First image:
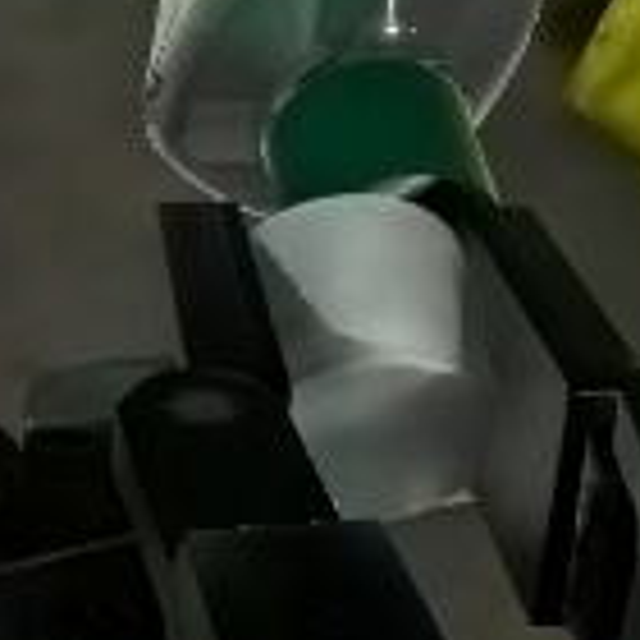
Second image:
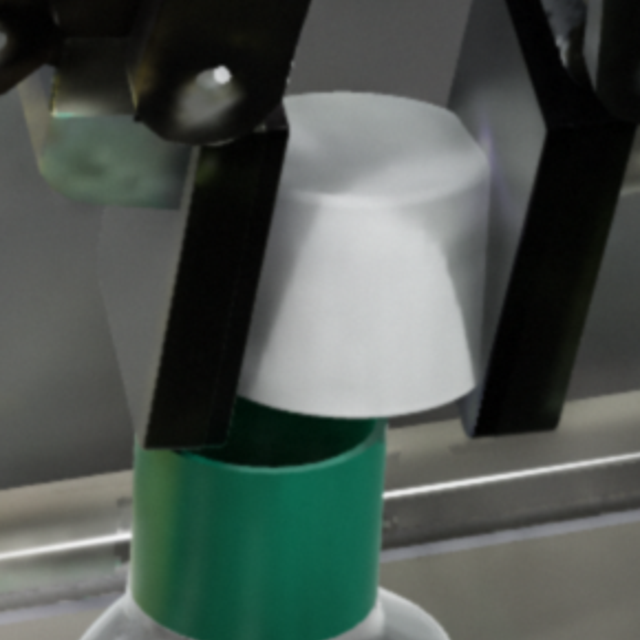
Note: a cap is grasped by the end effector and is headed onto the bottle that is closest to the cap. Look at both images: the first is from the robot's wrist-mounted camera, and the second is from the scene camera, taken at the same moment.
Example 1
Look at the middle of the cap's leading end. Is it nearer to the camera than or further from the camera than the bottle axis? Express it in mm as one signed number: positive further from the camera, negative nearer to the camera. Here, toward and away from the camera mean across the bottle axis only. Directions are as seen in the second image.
1.3
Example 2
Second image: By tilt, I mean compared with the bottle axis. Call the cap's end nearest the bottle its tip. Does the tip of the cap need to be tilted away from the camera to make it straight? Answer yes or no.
yes
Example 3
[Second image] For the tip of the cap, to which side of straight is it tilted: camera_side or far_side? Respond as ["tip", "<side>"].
["tip", "camera_side"]
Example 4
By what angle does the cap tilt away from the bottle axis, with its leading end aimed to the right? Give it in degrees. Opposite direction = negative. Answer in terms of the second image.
1
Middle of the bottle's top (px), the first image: (400, 253)
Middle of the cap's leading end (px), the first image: (339, 284)
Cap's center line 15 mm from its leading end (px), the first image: (364, 417)
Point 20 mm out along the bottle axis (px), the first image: (443, 414)
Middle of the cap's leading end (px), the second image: (344, 359)
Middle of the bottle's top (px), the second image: (261, 410)
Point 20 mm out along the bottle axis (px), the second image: (272, 188)
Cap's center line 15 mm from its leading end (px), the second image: (351, 186)
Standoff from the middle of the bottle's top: 4.4 mm
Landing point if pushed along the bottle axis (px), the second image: (341, 407)
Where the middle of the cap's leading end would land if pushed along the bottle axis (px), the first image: (331, 251)
